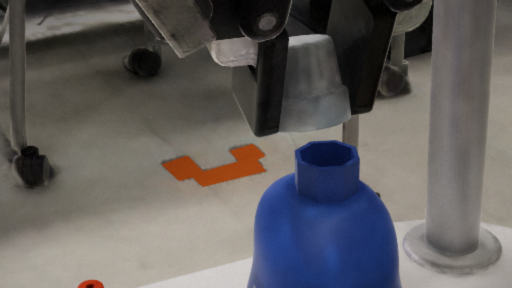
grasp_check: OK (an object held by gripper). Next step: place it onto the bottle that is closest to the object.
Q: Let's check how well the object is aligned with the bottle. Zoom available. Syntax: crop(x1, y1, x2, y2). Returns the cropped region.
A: crop(190, 30, 420, 260)
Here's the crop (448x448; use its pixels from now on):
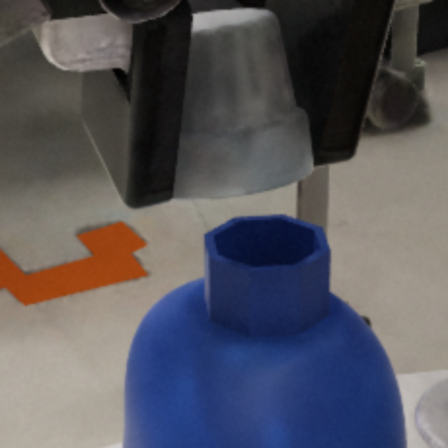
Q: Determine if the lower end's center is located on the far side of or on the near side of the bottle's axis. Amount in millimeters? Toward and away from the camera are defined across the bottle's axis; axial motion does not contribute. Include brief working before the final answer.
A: Lower end at (229, 180), bottle at (267, 241)
Gap along the axis ≈ 13.9 mm
Pushed straight on, it lands at (229, 265)
Its miss has a component of 23.4 px to the near side
Scale that way ≈ 3.08 px/mm
Offset = 23.4 / 3.08 = 7.6 mm
Final answer: Near side, 7.6 mm
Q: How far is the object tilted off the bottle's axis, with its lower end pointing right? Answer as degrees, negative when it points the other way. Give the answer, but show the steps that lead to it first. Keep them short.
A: Lower end at (229, 180)
20 mm back along its center line: (211, 43)
If it were straight, that would be at (229, 50)
The difference has a component of 18.5 px left
At about 7.1 px/mm, that's 18.5 / 7.1 = 2.6 mm
Its top leans asin(2.6 / 20) = 7° that way, so its lower end points right
Final answer: 7
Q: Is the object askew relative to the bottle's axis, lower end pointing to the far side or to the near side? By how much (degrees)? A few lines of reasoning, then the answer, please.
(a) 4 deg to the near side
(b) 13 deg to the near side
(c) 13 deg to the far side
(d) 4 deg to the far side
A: If it were straight, the object would be seen about 65° from end-on
It's seen about 78° from end-on
Its top leans 78 - 65 = 13° to the far side, so its lower end points to the near side
Final answer: b
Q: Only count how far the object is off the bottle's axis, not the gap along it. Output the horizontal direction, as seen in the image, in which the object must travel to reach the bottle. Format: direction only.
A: right
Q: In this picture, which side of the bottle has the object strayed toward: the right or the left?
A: It has strayed toward the left.
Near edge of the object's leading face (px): (225, 200)
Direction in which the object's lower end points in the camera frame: [0.14, 0.96, 0.23]
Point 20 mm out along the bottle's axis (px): (268, 120)
